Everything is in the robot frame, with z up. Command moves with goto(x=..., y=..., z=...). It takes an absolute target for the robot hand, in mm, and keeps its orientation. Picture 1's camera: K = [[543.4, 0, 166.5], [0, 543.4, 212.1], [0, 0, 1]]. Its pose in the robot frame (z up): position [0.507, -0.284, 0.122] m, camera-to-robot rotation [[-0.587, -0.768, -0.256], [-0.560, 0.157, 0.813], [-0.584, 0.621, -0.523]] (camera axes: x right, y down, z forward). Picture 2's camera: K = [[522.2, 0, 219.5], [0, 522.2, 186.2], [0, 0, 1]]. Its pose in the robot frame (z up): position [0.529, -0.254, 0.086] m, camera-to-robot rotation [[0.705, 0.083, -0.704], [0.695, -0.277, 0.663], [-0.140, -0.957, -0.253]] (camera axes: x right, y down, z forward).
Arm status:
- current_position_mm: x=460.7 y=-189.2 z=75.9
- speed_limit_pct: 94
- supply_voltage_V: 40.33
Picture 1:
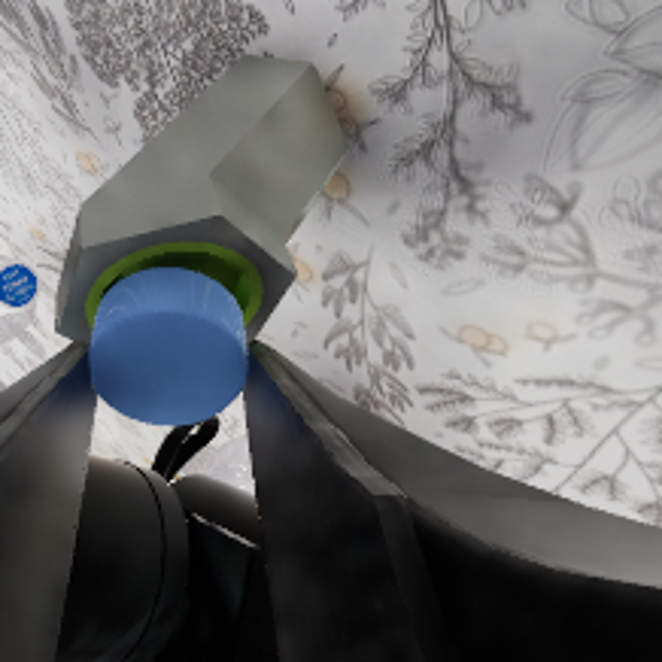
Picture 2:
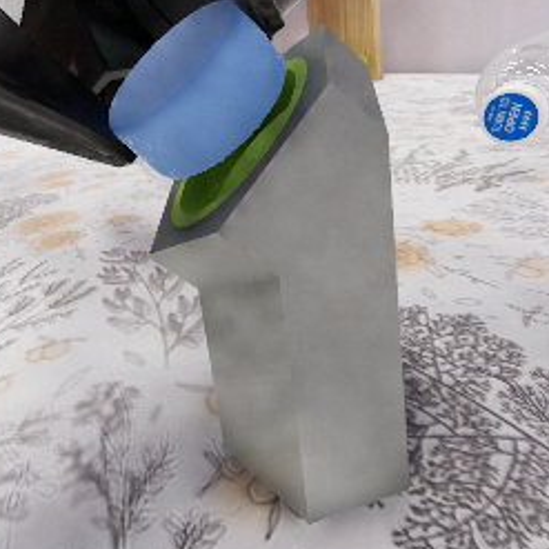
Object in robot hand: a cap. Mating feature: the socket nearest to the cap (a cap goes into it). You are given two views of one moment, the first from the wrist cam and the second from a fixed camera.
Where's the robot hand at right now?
x=460.7 y=-189.2 z=75.9
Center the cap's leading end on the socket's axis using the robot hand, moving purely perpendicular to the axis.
goto(x=458.9, y=-189.9, z=74.4)
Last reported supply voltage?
40.33 V
